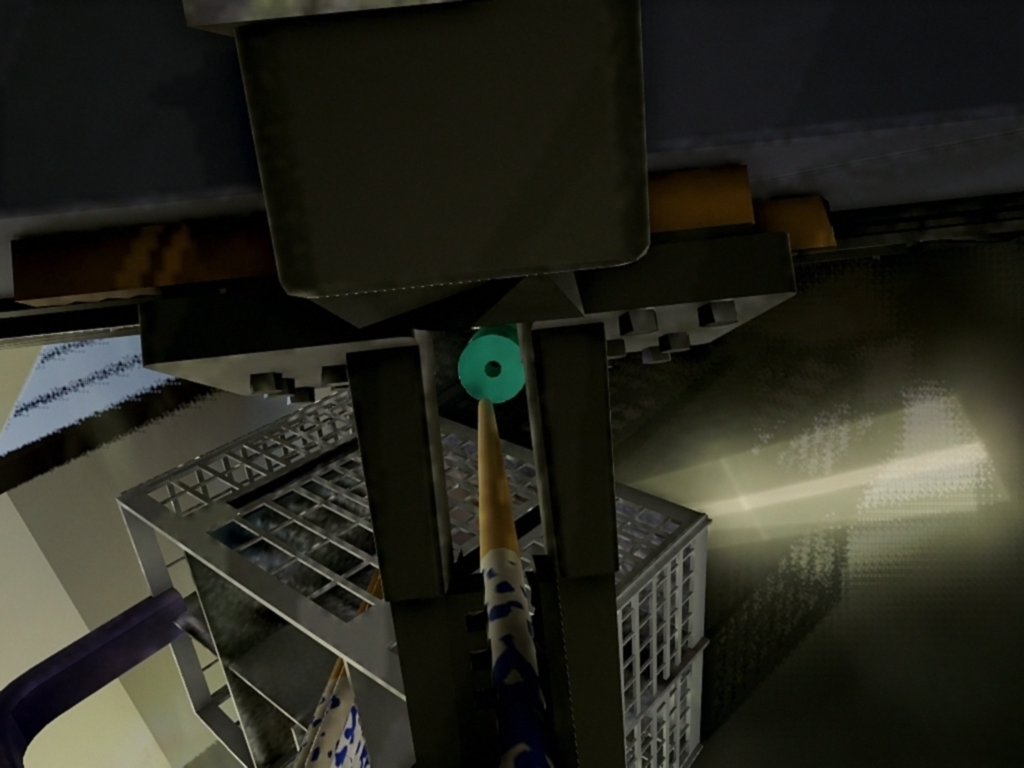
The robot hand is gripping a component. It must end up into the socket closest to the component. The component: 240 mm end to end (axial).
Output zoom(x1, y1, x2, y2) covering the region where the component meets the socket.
zoom(430, 360, 550, 480)
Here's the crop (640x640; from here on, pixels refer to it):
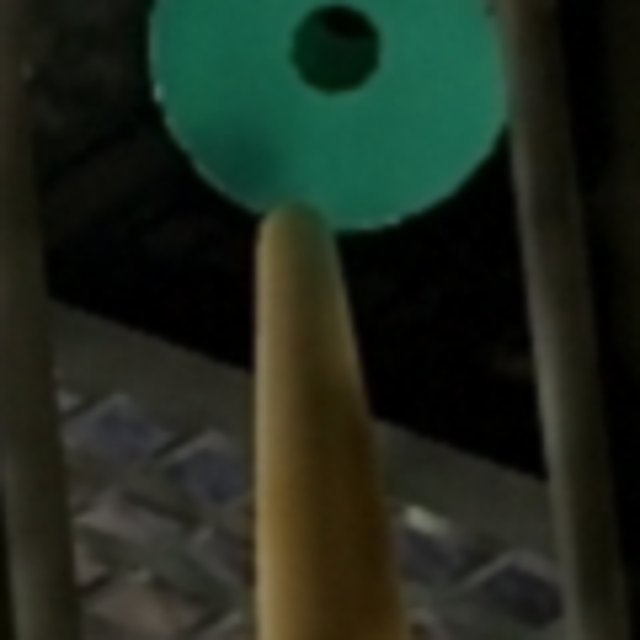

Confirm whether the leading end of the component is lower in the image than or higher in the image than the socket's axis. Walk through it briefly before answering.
Leading end at [295, 236], socket at [335, 49]
Gap along the axis ≈ 14.3 mm
Pushed straight in, it lands at [310, 192]
Its miss has a component of 143.3 px down in the image
Scale that way ≈ 14.89 px/mm
Offset = 143.3 / 14.89 = 9.6 mm
Final answer: lower

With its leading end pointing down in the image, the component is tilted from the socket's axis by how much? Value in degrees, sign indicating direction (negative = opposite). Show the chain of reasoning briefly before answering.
Leading end at [295, 236]
50 mm back along its center line: [312, 416]
If it were straight, that would be at [226, 427]
The difference has a component of 10.7 px up in the image
At about 18.44 px/mm, that's 10.7 / 18.44 = 0.6 mm
Its rear end leans asin(0.6 / 50) = 1° that way, so its leading end points down in the image
Final answer: 1

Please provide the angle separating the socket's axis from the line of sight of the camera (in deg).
10 degrees

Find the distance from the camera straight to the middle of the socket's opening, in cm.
30.8 cm
